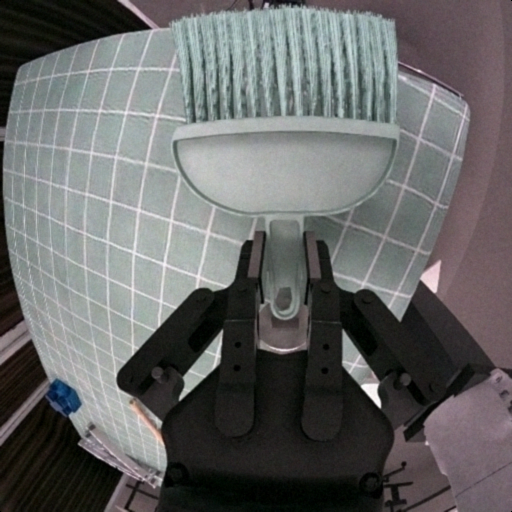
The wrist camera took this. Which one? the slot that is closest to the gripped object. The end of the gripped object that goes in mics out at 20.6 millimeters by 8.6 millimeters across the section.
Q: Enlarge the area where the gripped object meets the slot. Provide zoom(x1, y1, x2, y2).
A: zoom(230, 220, 340, 330)
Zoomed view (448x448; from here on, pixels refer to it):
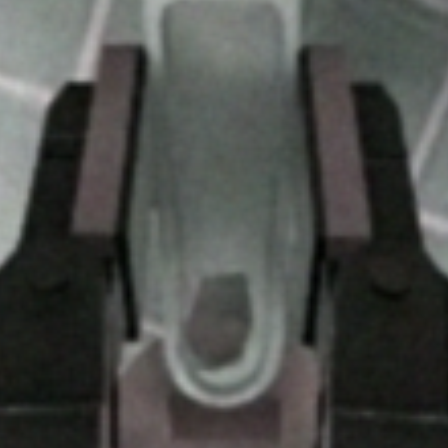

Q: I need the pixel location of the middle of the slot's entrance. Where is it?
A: (224, 419)

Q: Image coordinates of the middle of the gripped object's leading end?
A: (222, 393)

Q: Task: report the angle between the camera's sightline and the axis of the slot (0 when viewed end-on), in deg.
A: 28°

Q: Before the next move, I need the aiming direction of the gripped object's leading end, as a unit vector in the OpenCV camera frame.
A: [0.07, 0.85, 0.52]

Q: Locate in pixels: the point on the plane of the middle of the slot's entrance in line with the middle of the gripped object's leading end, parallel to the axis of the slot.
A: (222, 402)

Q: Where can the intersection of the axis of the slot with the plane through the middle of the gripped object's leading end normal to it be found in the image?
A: (224, 410)

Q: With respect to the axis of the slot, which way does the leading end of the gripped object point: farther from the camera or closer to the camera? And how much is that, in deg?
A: Closer, 14°

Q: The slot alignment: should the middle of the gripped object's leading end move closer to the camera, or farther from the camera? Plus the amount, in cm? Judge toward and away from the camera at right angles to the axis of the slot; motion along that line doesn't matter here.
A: Closer, 0.4 cm

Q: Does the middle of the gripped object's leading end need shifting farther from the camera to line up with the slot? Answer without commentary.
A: No

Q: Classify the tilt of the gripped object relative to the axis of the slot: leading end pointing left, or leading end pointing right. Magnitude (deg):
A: Left, 1°
